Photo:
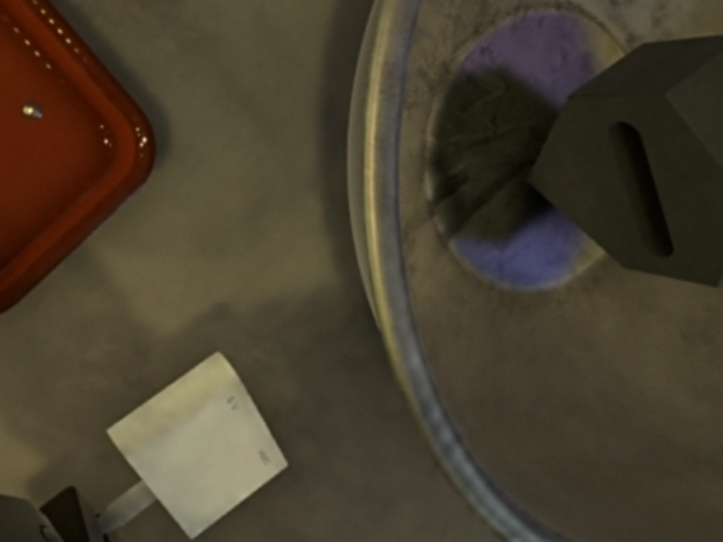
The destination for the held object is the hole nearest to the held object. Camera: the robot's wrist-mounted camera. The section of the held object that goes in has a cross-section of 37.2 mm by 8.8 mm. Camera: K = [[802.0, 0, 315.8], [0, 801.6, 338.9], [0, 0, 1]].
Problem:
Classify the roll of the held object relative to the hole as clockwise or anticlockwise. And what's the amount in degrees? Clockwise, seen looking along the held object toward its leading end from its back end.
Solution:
Clockwise, 18.6°
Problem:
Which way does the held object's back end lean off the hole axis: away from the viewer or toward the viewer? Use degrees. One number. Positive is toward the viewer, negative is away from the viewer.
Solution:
-0.8
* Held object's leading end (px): (254, 411)
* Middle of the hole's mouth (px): (641, 192)
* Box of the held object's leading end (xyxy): [217, 351, 287, 465]
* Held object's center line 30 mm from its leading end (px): (136, 499)
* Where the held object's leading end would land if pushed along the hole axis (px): (610, 150)
